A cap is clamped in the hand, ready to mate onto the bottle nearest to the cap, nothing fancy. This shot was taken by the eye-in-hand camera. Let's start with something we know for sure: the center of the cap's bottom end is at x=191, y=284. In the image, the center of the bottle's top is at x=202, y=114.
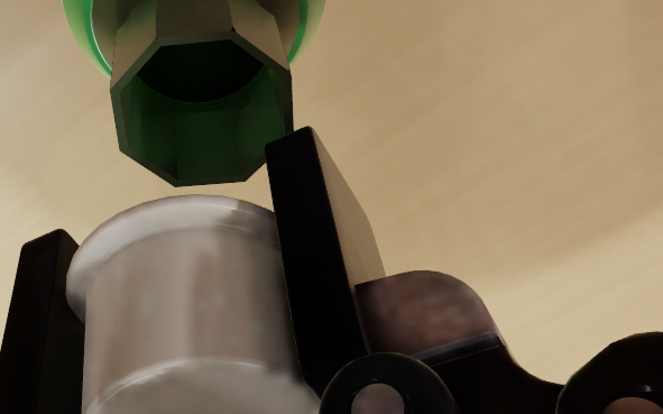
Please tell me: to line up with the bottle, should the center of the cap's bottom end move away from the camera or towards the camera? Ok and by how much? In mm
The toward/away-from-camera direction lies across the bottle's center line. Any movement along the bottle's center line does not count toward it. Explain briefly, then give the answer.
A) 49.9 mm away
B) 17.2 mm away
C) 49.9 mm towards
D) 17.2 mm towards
Leading end at x=191, y=284, bottle at x=202, y=114
Gap along the axis ≈ 18.0 mm
Pushed straight on, it lands at x=188, y=204
Its miss has a component of 89.0 px away from the camera
Scale that way ≈ 5.16 px/mm
Offset = 89.0 / 5.16 = 17.2 mm
So: D
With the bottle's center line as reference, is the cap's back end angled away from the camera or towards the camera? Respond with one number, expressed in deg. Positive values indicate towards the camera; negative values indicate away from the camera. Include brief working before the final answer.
If it were straight, the cap would be seen about 44° from end-on
It's seen about 50° from end-on
Its back end leans 50 - 44 = 6° away from the camera, so its leading end points towards the camera
So: -6
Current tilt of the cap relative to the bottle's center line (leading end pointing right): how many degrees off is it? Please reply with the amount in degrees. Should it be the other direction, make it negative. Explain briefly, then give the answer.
Leading end at x=191, y=284
10 mm back along its center line: x=198, y=344
If it were straight, that would be at x=194, y=339
The difference has a component of 3.2 px right
At about 7.57 px/mm, that's 3.2 / 7.57 = 0.4 mm
Its back end leans asin(0.4 / 10) = 2° that way, so its leading end points left
So: -2
